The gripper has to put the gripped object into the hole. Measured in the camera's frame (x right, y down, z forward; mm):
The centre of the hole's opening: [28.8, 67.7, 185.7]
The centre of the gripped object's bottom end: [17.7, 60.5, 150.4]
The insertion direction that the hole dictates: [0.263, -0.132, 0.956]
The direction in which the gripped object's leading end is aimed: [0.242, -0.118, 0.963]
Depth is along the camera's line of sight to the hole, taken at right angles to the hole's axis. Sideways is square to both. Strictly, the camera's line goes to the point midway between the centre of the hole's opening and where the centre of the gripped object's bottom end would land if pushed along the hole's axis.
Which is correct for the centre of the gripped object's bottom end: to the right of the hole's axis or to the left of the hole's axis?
Left

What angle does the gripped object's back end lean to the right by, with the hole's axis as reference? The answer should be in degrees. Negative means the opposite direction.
1

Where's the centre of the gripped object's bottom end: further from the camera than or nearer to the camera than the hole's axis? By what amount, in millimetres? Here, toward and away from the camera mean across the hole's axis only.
Nearer, 11.4 mm

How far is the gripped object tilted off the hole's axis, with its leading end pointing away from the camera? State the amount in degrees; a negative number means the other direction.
1
